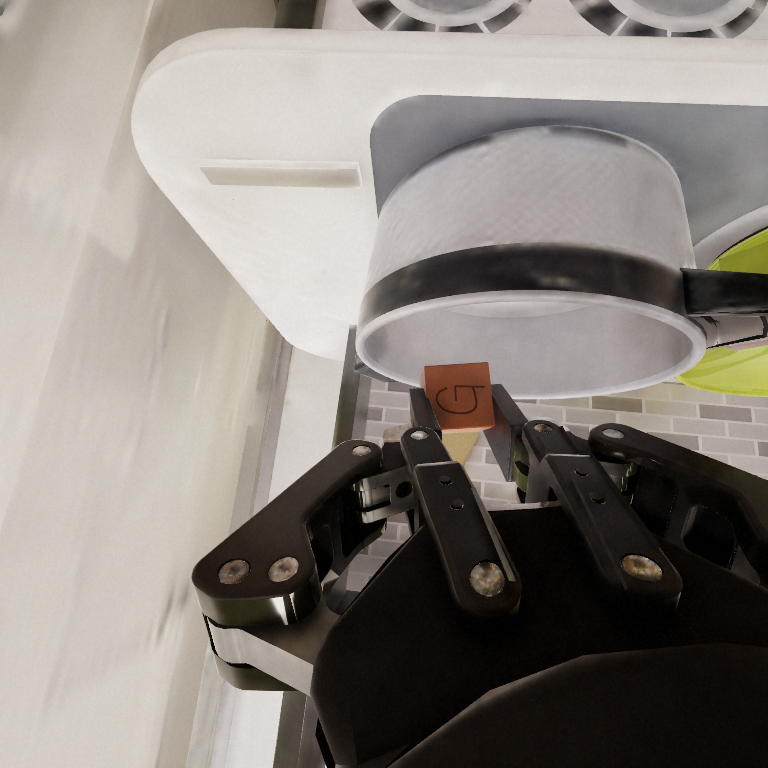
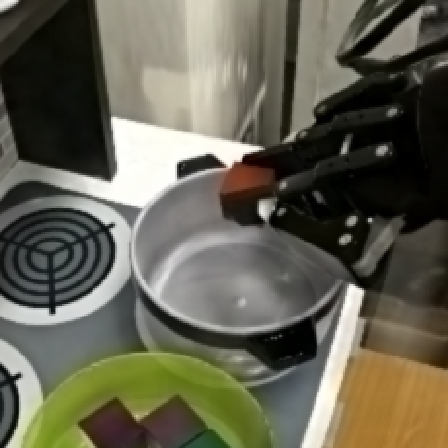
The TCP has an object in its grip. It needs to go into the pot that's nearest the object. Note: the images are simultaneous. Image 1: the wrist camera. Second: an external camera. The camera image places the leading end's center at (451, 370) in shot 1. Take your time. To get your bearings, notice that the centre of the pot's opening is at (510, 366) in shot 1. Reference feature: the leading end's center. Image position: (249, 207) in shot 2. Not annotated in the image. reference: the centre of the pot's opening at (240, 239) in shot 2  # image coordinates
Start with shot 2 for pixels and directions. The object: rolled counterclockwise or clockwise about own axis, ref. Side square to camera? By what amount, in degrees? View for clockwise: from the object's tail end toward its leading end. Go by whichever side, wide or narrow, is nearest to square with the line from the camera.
Clockwise, 24 deg
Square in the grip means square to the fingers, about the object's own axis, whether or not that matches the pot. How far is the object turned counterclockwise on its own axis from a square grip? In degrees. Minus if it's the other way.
0
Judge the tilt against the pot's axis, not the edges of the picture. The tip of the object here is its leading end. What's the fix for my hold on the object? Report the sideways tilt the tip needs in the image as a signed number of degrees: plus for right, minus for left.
-5°
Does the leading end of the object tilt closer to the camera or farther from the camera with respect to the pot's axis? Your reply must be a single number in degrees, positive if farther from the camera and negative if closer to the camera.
8
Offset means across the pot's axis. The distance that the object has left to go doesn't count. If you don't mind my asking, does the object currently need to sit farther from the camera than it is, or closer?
closer
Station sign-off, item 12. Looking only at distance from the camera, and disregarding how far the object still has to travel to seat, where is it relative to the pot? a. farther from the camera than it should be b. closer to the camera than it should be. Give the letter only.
a
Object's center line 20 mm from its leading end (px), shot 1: (456, 419)
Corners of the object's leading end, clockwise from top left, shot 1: (423, 365), (488, 361), (475, 375), (418, 378)
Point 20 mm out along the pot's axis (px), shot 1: (508, 415)
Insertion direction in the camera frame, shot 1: [0.10, -0.97, 0.23]
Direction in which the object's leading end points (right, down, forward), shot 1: [-0.06, -0.98, 0.19]
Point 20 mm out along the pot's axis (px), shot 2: (241, 215)
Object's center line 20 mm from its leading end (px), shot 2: (247, 185)
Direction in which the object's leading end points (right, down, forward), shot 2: [0.19, 0.69, 0.70]
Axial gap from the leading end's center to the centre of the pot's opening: 3.4 mm
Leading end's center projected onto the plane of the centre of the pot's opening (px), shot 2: (249, 211)
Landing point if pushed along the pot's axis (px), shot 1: (451, 362)
